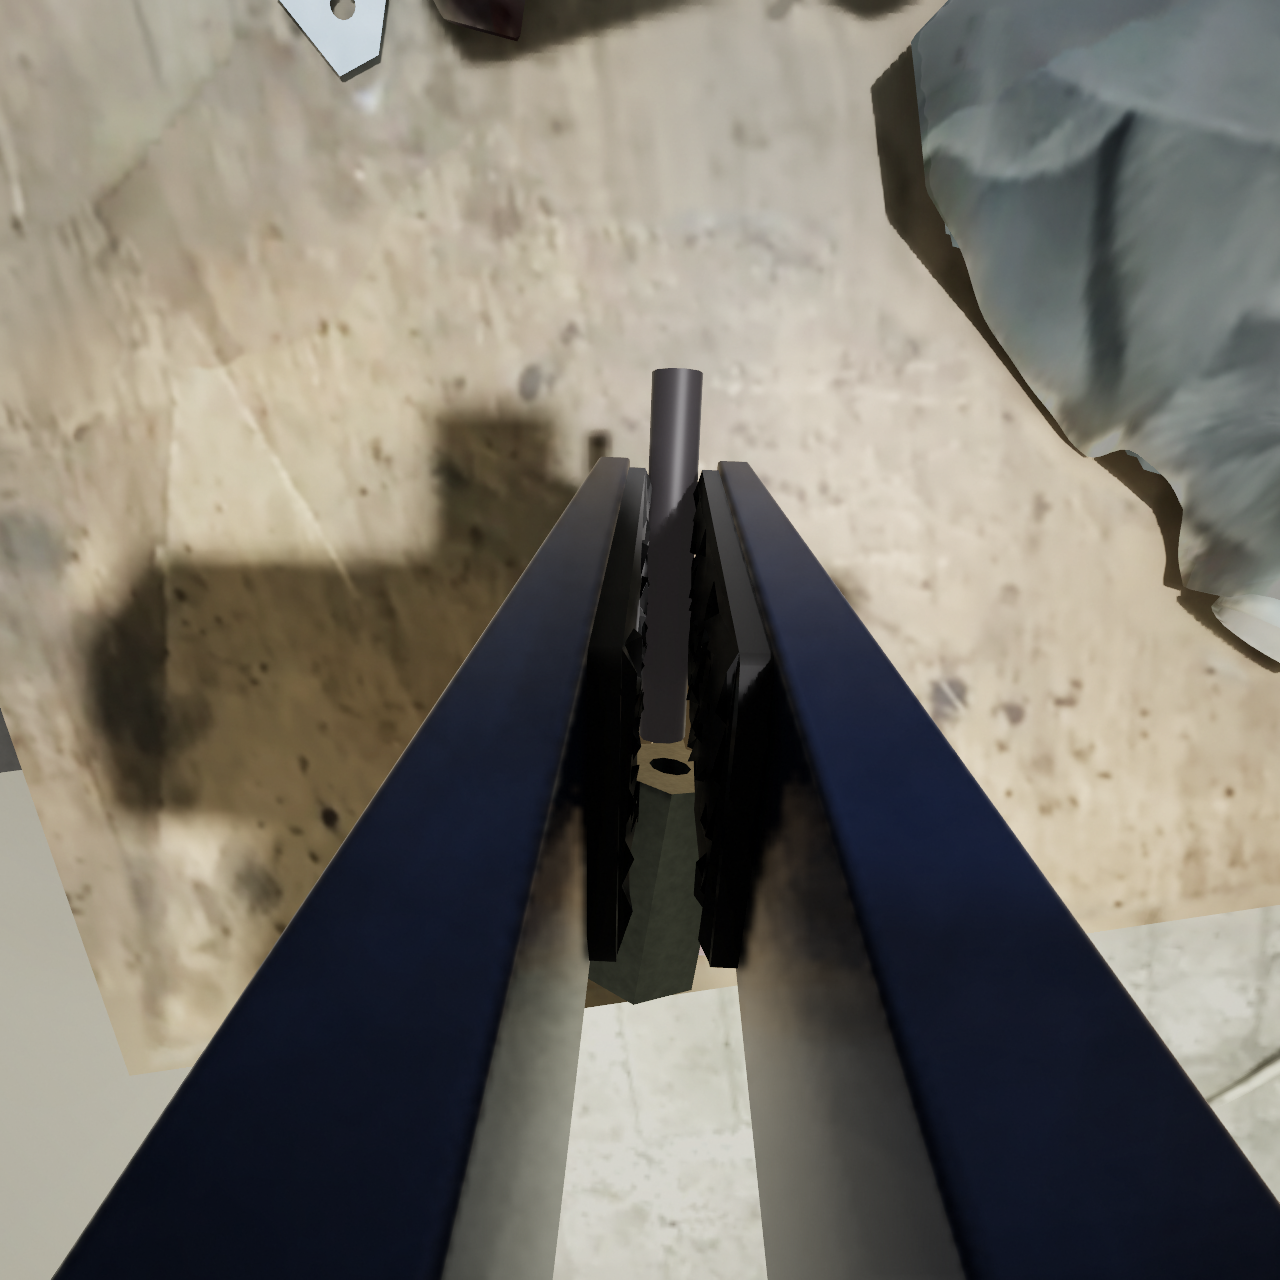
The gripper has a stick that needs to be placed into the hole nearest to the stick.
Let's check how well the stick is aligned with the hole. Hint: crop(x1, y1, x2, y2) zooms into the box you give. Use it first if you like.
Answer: crop(430, 530, 900, 1000)
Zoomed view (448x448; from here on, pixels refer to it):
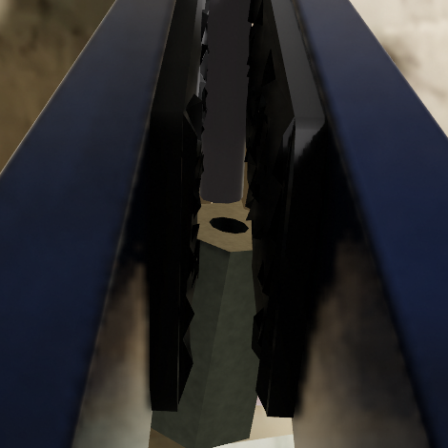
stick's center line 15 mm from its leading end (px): (225, 88)
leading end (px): (221, 196)
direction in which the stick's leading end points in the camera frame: [-0.03, 0.98, 0.21]
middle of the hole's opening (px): (228, 225)

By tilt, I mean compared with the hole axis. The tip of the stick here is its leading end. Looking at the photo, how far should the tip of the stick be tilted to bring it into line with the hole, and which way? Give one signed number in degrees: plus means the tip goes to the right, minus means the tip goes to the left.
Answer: -7°

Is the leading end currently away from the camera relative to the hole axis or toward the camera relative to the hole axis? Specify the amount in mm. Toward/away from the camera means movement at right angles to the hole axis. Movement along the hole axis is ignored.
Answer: 16.8 mm toward

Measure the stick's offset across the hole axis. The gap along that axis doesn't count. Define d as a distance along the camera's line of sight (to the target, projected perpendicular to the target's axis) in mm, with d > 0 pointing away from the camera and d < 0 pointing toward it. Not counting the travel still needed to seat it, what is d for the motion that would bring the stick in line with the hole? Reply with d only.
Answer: 16.8
